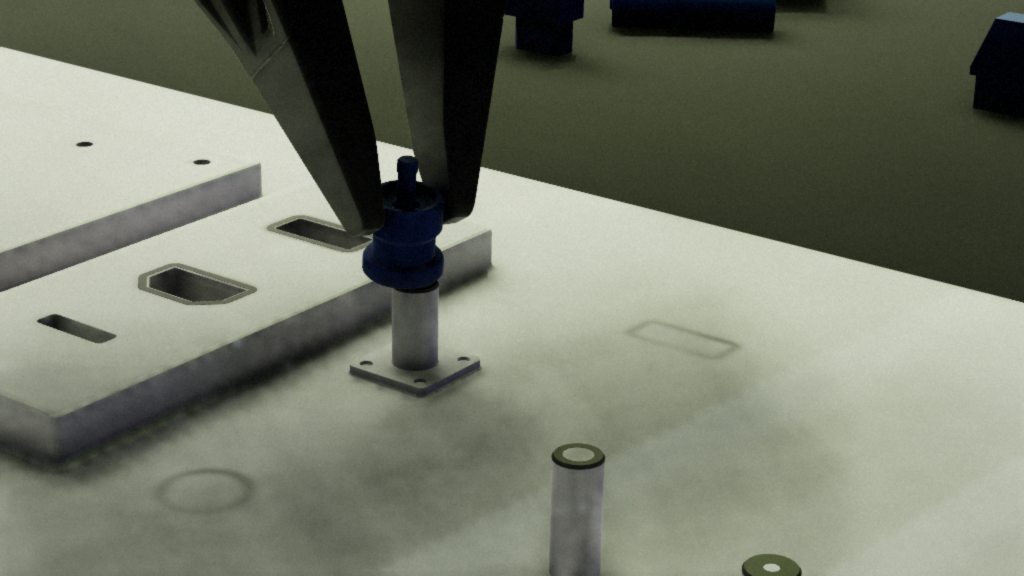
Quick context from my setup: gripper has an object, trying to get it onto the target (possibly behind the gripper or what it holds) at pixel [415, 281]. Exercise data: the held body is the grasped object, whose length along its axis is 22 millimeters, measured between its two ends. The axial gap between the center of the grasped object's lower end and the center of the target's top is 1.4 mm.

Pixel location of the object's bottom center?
[402, 270]

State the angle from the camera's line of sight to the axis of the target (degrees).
68.6

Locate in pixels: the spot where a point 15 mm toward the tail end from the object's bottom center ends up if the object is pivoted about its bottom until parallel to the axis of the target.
[402, 190]

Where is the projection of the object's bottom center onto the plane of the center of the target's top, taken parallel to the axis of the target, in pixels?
[402, 277]

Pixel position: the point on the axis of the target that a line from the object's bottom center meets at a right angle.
[415, 274]

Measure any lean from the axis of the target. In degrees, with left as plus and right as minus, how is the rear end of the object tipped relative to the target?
-2.5°

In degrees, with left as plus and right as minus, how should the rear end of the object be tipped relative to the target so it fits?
+2.5°

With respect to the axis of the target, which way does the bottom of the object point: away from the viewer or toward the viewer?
Away

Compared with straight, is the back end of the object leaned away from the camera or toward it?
Toward the camera

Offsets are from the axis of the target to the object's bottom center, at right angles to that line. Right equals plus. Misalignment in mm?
-2 mm

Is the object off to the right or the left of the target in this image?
The left

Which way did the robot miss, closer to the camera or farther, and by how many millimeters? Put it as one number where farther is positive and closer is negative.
+2 mm

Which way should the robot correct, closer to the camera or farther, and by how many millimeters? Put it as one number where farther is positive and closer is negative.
-2 mm
